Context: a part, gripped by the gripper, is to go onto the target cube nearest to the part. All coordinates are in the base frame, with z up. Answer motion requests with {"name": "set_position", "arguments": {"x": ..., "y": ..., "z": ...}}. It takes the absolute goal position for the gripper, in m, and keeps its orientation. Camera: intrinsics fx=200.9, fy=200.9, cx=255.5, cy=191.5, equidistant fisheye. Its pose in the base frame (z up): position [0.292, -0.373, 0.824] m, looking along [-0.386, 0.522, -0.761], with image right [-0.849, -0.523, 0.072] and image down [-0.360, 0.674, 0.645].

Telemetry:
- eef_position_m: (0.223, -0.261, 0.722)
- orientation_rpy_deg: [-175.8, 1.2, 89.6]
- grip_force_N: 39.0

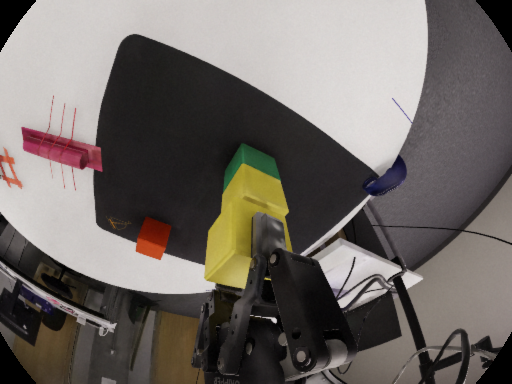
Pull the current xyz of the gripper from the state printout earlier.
(0.223, -0.261, 0.722)
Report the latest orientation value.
[-175.8, 1.2, 89.6]
